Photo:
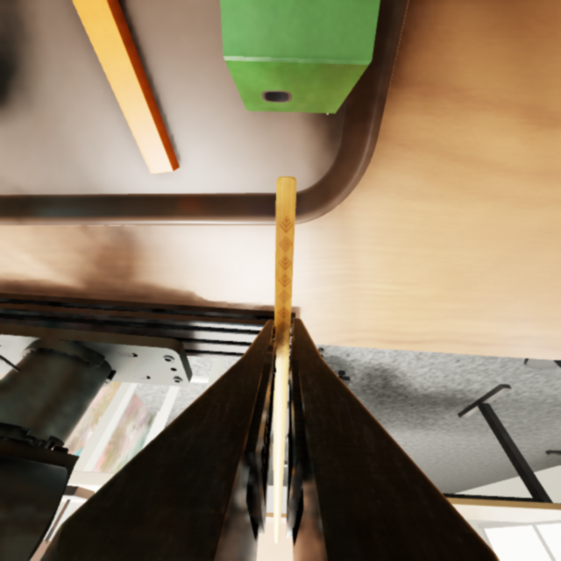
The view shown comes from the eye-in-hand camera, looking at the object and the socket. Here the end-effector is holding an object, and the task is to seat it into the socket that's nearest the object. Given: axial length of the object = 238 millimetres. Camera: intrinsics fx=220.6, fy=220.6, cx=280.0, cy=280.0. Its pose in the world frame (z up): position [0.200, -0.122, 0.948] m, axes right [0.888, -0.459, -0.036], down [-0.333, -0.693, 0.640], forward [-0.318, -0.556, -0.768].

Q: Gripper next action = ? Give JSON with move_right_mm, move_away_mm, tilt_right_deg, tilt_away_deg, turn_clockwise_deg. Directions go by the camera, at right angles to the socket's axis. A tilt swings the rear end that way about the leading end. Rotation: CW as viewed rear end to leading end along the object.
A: {"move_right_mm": -3.8, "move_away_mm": 4.3, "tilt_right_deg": 0, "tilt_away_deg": 1, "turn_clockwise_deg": 0}
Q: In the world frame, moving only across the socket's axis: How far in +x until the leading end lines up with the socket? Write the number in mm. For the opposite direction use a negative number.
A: -4
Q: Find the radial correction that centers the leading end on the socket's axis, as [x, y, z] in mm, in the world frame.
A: [-4.1, 0.8, -4.0]
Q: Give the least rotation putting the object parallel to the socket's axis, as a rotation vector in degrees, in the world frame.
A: [1, -1, 0]
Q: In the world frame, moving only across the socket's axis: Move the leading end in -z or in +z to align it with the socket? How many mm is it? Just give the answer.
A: 4 mm -z
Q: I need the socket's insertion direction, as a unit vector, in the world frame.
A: [0.45, 0.84, -0.30]
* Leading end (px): (286, 176)
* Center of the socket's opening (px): (276, 96)
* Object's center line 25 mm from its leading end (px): (284, 249)
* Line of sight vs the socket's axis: 72°
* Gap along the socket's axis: 23 mm
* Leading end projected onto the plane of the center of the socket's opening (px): (289, 91)
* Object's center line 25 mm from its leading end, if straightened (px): (284, 249)
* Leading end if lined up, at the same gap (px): (275, 177)
